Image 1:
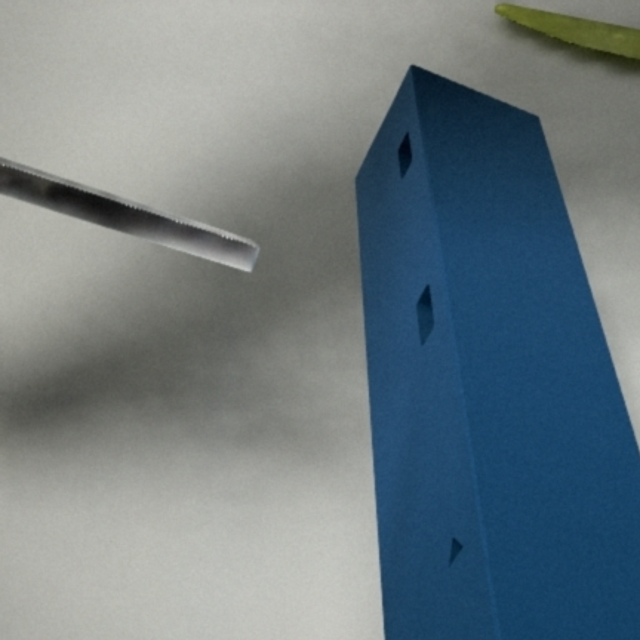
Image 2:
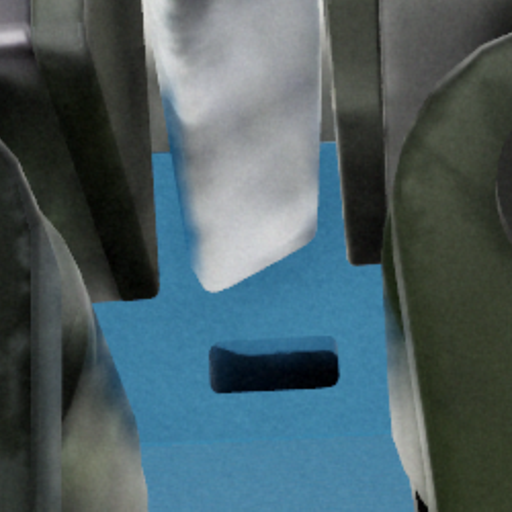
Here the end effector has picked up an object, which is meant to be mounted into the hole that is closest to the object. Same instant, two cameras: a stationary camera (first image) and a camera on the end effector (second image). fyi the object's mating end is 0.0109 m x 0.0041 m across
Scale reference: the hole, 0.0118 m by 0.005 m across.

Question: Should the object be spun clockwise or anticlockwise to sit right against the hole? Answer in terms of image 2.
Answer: clockwise
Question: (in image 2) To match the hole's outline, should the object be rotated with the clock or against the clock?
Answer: with
